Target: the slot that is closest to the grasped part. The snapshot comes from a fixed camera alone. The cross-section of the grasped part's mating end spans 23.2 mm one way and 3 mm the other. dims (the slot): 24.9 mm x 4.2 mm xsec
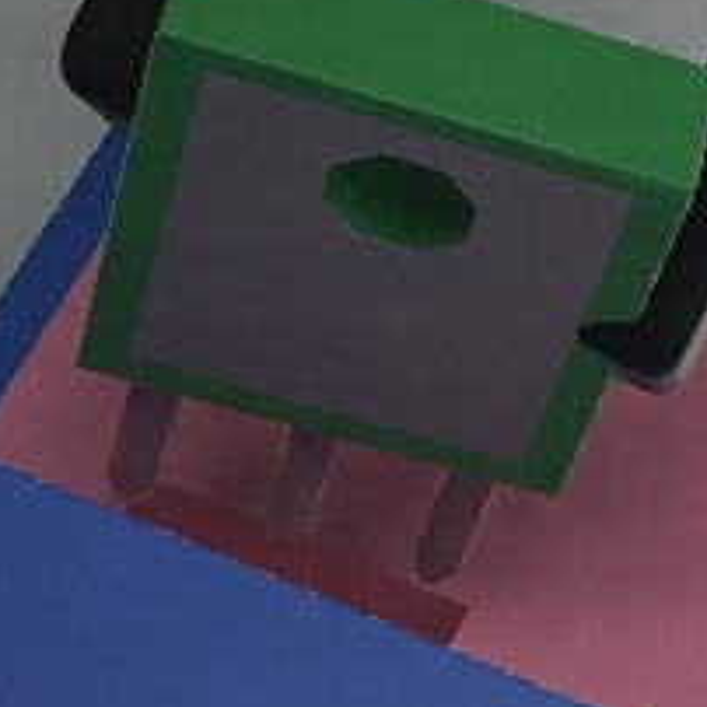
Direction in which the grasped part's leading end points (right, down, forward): [-0.36, 0.52, 0.77]

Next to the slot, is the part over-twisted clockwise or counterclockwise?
counterclockwise

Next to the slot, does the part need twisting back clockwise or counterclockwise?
clockwise
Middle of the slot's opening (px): (283,560)
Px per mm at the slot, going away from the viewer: 13.2
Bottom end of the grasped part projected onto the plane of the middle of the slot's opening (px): (279,558)
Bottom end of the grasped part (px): (279,537)
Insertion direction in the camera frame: [-0.21, 0.52, 0.83]
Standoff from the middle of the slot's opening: 2.8 mm

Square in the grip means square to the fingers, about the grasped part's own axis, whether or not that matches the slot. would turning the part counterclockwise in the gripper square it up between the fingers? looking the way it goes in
no

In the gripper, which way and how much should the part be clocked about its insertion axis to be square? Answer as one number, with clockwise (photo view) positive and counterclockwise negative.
14°

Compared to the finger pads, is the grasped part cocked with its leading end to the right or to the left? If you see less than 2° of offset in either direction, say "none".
none
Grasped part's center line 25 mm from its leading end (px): (349,333)

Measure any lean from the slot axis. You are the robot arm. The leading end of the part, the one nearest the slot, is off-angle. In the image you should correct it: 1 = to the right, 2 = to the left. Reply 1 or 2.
1
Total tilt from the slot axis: 9°
